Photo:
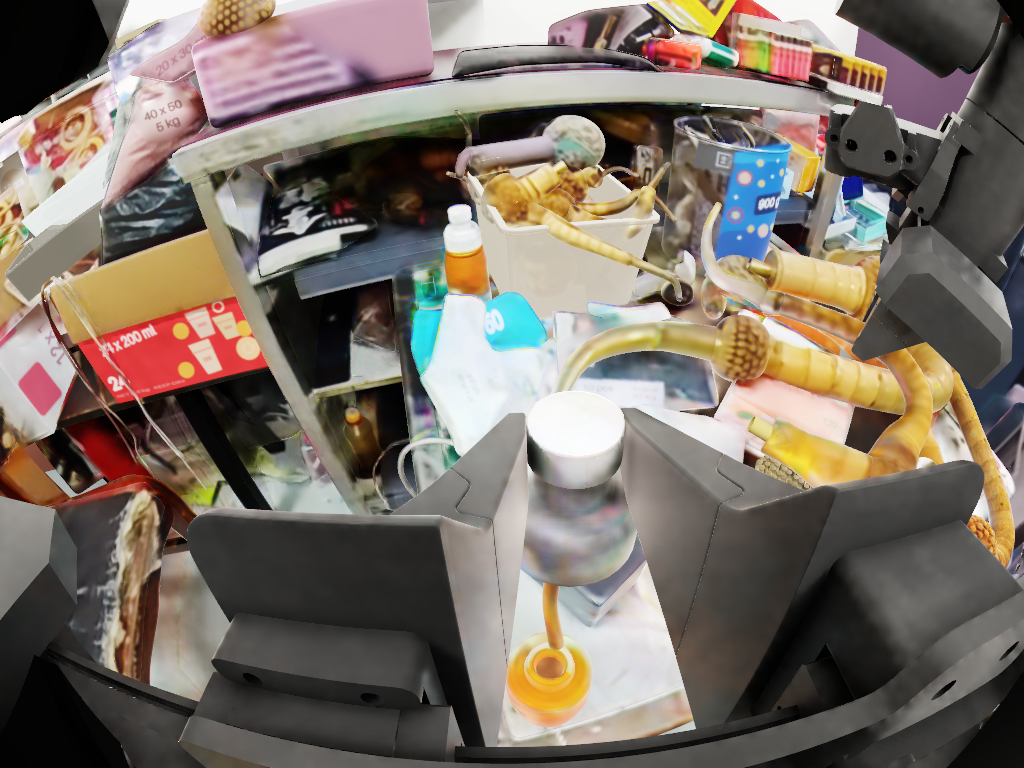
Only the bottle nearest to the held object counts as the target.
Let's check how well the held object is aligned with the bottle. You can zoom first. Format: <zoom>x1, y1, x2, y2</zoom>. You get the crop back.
<zoom>530, 600, 640, 710</zoom>
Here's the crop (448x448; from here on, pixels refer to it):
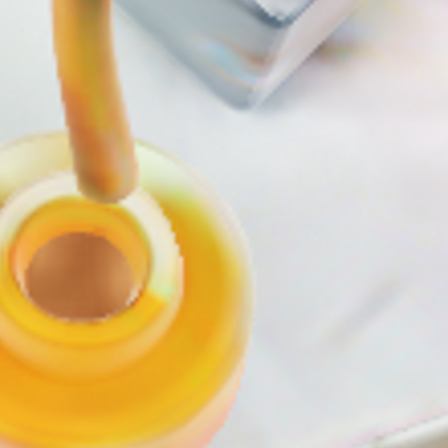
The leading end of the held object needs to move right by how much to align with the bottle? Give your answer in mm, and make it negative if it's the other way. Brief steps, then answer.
Bottom at (106,178), bottle at (81,256)
Gap along the axis ≈ 6.3 mm
Pushed straight in, it lands at (105,192)
Its miss has a component of 25.8 px right
Scale that way ≈ 9.37 px/mm
Offset = 25.8 / 9.37 = 2.8 mm
Answer: -2.8
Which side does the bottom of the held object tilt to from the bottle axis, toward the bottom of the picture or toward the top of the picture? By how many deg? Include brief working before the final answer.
Bottom at (106,178)
30 mm back along its center line: (115,62)
If it were straight, that would be at (115,103)
The difference has a component of 42.3 px toward the top of the picture
At about 10.05 px/mm, that's 42.3 / 10.05 = 4.2 mm
Its rear end leans asin(4.2 / 30) = 8° that way, so its bottom points toward the bottom of the picture
Answer: Down, 8°
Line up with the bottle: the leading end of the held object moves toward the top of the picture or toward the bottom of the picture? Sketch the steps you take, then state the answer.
Bottom at (106,178), bottle at (81,256)
Gap along the axis ≈ 6.3 mm
Pushed straight in, it lands at (105,192)
Its miss has a component of 63.8 px toward the top of the picture
Scale that way ≈ 8.67 px/mm
Offset = 63.8 / 8.67 = 7.4 mm
Answer: Down
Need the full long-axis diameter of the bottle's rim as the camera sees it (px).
137 px
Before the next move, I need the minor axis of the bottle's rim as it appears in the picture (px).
126 px
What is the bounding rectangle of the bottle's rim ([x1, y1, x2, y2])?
[12, 194, 150, 320]
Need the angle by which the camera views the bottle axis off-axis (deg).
11°
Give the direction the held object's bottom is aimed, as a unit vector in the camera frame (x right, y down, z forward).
[0.05, 0.80, 0.60]
